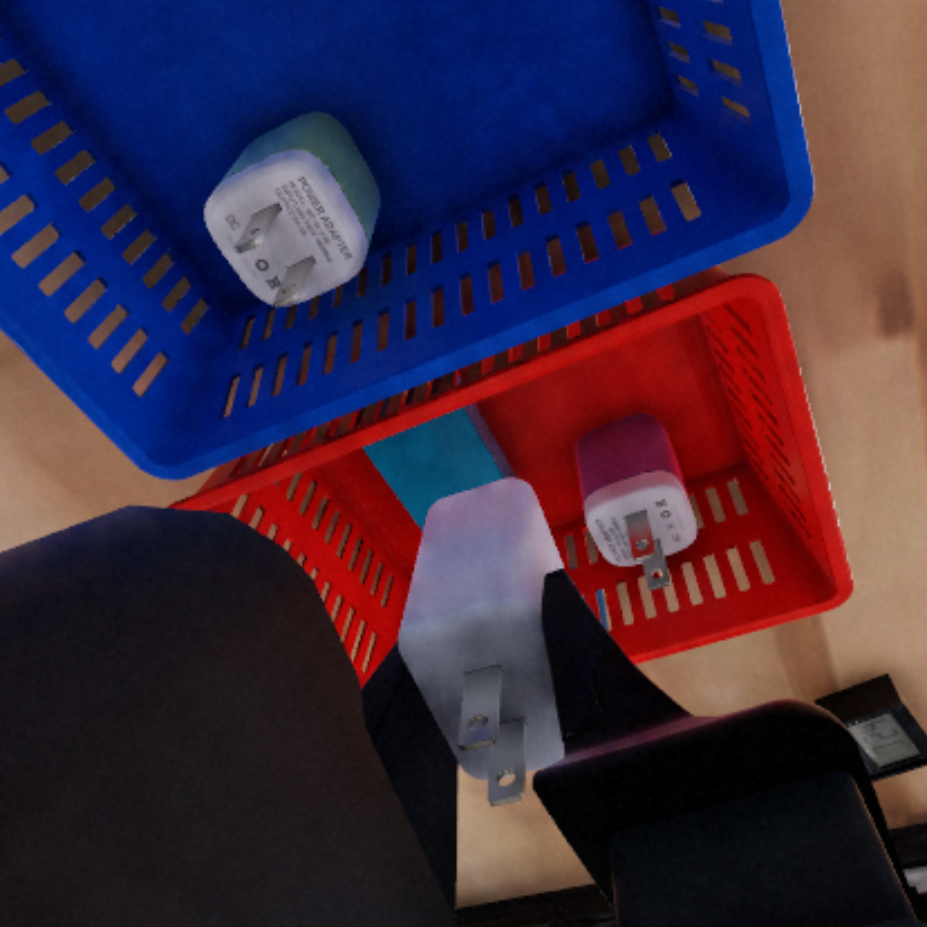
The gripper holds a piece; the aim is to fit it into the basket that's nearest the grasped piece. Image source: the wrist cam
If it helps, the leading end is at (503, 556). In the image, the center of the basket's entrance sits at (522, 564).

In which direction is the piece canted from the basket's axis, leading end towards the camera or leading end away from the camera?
away
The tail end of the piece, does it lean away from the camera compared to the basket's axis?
no
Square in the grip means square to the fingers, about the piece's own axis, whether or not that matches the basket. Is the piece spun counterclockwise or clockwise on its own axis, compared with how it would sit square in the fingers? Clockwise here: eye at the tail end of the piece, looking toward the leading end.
clockwise
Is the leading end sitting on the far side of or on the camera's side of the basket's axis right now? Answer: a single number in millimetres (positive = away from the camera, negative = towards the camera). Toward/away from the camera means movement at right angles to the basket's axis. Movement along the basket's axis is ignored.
-16.4
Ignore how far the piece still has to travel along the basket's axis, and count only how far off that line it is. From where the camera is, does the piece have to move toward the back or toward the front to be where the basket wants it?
back
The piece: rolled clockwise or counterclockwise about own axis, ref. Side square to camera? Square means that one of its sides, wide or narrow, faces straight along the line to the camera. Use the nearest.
counterclockwise
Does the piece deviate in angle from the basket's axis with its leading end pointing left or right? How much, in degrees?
right, 2°
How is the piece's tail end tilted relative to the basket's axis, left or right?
left
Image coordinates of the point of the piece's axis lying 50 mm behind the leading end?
(495, 713)
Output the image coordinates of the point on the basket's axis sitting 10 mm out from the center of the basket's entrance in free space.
(523, 594)
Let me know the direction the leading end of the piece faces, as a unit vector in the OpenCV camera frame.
[0.04, -0.44, 0.90]
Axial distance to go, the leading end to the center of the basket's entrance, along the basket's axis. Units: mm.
12.6 mm
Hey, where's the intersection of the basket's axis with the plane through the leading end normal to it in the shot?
(524, 602)
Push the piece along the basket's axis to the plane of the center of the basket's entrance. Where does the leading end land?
(502, 518)
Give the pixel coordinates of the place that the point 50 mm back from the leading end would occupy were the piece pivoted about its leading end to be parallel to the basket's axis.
(509, 758)
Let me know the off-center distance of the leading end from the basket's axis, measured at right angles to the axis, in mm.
17.0 mm
